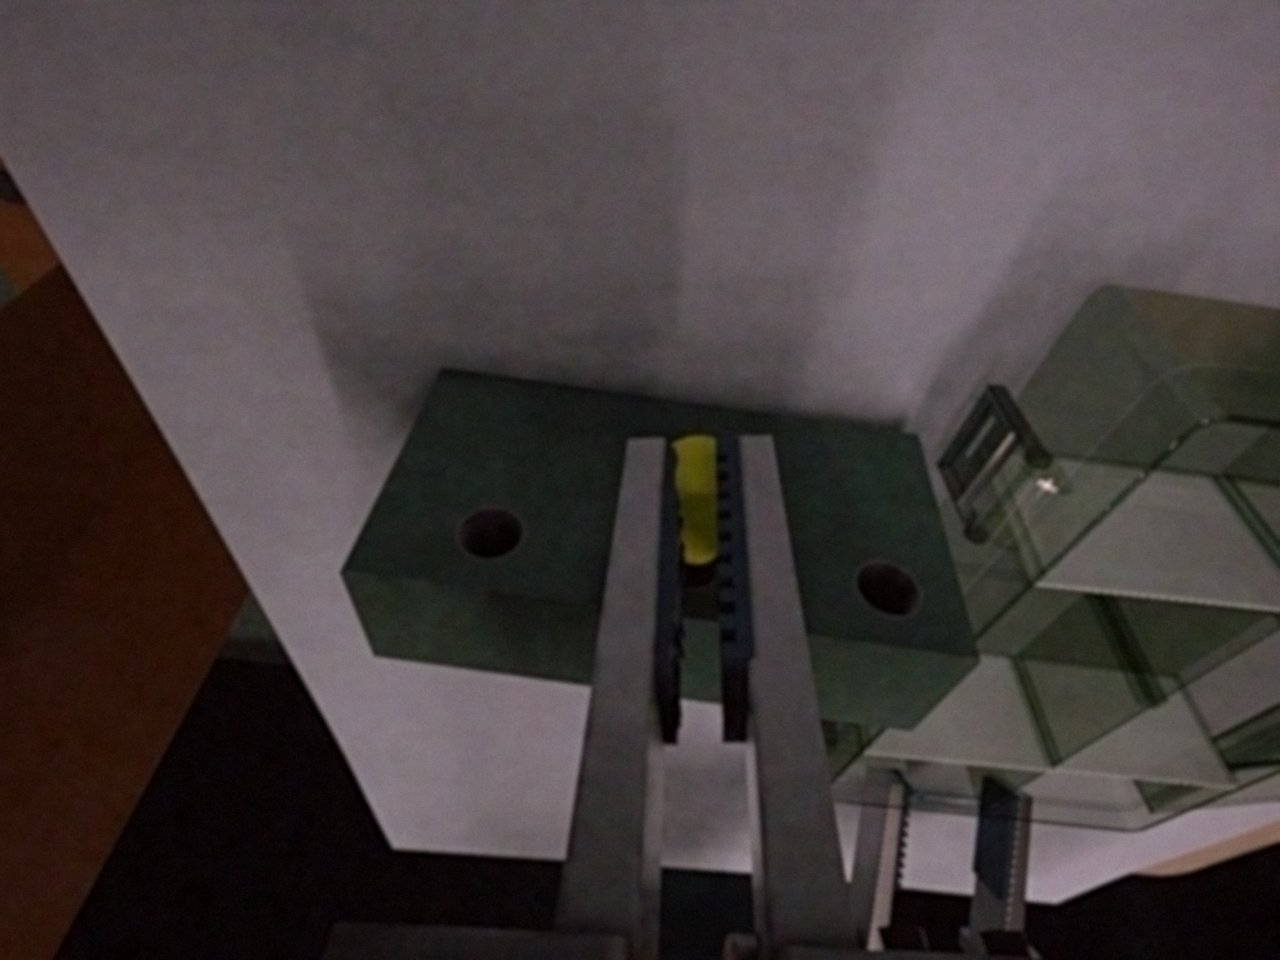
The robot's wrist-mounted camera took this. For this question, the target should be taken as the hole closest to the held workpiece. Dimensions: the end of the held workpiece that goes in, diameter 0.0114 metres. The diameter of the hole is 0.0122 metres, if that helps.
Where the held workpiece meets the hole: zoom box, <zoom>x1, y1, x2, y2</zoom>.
<zoom>620, 430, 810, 620</zoom>
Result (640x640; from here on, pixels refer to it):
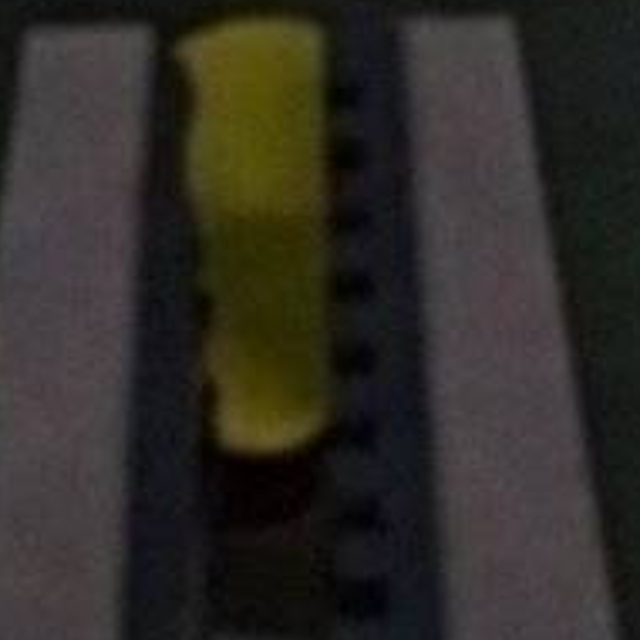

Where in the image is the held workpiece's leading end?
(256, 400)

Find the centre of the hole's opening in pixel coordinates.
(234, 440)

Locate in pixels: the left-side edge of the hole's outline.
(132, 412)

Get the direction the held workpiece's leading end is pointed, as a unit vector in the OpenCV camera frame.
[0.04, 0.65, 0.75]

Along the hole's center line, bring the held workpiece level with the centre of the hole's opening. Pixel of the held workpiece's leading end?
(245, 440)

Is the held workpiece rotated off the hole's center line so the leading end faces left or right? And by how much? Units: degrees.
Right, 7 degrees

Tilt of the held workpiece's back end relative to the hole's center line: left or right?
Left

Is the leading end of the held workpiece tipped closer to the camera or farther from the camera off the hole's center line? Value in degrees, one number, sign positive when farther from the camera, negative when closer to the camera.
4

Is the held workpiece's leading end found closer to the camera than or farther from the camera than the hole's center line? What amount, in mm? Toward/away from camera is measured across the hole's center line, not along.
Farther, 0.2 mm

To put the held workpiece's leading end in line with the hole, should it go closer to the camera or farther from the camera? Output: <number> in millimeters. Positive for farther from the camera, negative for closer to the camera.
-0.2
